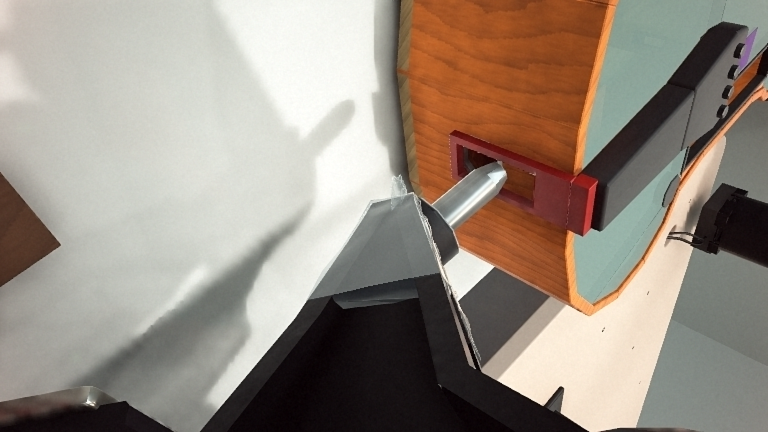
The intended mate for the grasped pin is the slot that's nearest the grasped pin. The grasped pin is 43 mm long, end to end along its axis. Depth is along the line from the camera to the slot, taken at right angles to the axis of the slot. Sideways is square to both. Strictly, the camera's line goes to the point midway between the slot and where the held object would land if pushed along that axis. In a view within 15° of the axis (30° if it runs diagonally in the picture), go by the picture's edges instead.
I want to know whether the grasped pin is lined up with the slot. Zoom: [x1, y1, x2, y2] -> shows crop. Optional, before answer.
[410, 40, 670, 300]
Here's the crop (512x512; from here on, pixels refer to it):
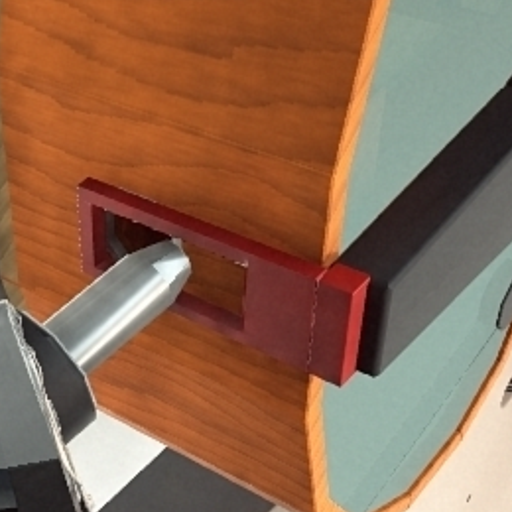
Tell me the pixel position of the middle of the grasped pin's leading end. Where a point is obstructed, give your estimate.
(177, 255)
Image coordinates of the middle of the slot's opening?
(166, 266)
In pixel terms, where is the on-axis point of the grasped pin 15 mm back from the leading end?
(90, 328)
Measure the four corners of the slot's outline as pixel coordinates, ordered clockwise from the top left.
(96, 208), (243, 268), (240, 327), (99, 264)
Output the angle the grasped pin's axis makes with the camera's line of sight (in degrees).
68
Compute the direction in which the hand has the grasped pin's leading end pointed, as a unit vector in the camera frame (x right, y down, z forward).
[0.76, -0.62, 0.19]
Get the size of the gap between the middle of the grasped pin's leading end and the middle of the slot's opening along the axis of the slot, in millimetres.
8.5
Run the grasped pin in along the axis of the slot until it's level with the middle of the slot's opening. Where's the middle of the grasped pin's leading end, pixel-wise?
(216, 222)
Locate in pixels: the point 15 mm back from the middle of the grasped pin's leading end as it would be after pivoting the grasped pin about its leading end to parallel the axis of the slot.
(103, 318)
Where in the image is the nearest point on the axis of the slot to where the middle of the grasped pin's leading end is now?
(129, 297)
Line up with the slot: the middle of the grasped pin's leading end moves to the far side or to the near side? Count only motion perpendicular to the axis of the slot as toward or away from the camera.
Far side
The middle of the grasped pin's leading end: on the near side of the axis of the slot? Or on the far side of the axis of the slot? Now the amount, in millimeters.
13.4 mm to the near side
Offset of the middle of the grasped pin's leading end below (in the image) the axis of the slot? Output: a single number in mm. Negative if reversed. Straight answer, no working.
-0.1
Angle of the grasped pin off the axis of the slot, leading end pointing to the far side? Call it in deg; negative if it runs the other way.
-18
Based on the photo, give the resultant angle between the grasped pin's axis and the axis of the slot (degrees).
18
